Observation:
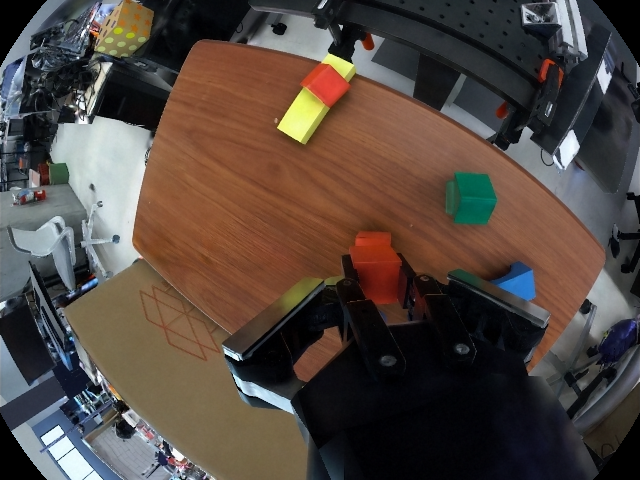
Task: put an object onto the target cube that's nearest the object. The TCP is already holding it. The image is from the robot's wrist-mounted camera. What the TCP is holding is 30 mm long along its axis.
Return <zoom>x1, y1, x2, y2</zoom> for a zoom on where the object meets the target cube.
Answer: <zoom>320, 200, 420, 300</zoom>
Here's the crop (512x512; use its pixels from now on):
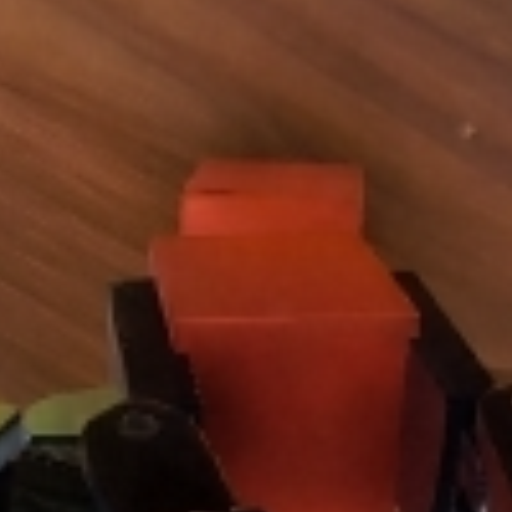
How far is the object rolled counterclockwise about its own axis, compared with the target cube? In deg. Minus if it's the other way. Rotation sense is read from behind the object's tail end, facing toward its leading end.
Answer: 0
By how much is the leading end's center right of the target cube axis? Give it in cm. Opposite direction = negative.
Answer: 0.0
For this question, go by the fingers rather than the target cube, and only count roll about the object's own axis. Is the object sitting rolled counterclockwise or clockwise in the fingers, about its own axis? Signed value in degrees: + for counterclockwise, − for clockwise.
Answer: -1
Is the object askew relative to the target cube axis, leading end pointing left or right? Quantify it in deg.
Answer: left, 16 degrees
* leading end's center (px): [250, 330]
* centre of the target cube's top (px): [268, 284]
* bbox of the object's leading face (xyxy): [144, 230, 358, 426]
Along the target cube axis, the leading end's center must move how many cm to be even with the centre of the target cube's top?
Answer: Unclear from this far: about 2.3 to 4.5 cm. A closer look would settle it.
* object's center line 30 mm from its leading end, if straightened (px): [225, 404]
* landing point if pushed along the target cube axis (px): [266, 280]
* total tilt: 16 degrees
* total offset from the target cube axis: 0.1 cm
